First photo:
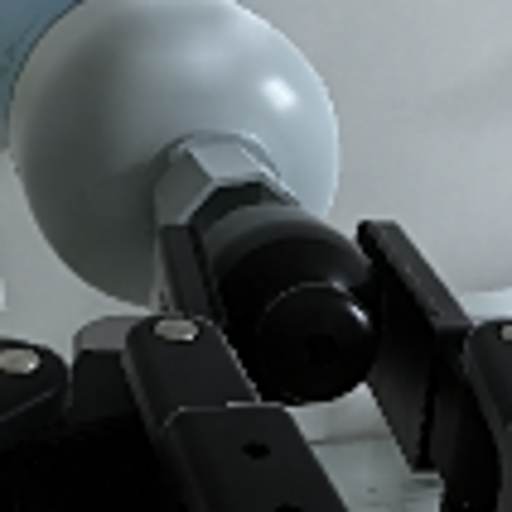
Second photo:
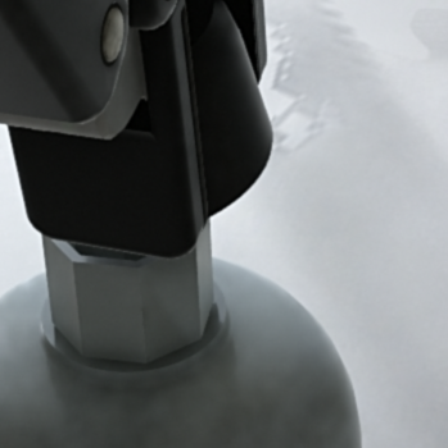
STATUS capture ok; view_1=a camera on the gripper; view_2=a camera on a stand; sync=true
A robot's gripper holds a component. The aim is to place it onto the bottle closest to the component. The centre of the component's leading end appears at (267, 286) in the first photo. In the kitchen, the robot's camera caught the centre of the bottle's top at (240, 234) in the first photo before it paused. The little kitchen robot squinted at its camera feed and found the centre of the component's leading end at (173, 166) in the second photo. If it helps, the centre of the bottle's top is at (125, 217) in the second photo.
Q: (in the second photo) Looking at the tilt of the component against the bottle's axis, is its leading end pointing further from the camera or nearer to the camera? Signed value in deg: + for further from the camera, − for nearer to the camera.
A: 3
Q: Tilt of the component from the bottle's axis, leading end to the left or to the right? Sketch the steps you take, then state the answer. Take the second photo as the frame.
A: Leading end at (173, 166)
10 mm back along its center line: (149, 107)
If it were straight, that would be at (169, 101)
The difference has a component of 20.4 px to the left
At about 7.91 px/mm, that's 20.4 / 7.91 = 2.6 mm
Its tail end leans asin(2.6 / 10) = 15° that way, so its leading end points to the right
Answer: Right
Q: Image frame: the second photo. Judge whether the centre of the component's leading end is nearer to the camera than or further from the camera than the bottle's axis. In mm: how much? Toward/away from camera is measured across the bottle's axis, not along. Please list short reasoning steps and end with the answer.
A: The second photo: leading end at (173, 166), bottle at (125, 217)
The first photo: leading end at (267, 286), bottle at (240, 234)
Let g be the gap along the axis, d the offset away from the second photo's camera, and s the offset to the right in the second photo
s ≈ 6.8 mm
In the second photo it looks 6.0 mm out along the axis: 0.81 g + 0.58 d - 0.01 s = 6.0
In the first photo it looks -1.7 mm across the axis (right is positive): 0.96 d - 0.29 s = -1.7
Solving: g = 7.3 mm, d = 0.3 mm
Answer: Further, 0.3 mm
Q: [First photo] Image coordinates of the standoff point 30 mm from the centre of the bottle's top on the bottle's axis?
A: (305, 316)
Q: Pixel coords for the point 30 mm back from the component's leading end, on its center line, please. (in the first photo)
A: (309, 335)
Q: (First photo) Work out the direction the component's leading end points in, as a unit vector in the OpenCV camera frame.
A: [-0.02, -0.10, 1.00]
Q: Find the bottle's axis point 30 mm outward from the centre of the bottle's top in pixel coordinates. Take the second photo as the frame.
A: (108, 18)
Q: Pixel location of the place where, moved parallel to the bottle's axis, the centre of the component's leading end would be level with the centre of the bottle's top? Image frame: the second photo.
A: (176, 212)
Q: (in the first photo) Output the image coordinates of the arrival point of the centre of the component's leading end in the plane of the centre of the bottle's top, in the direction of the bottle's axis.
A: (253, 267)
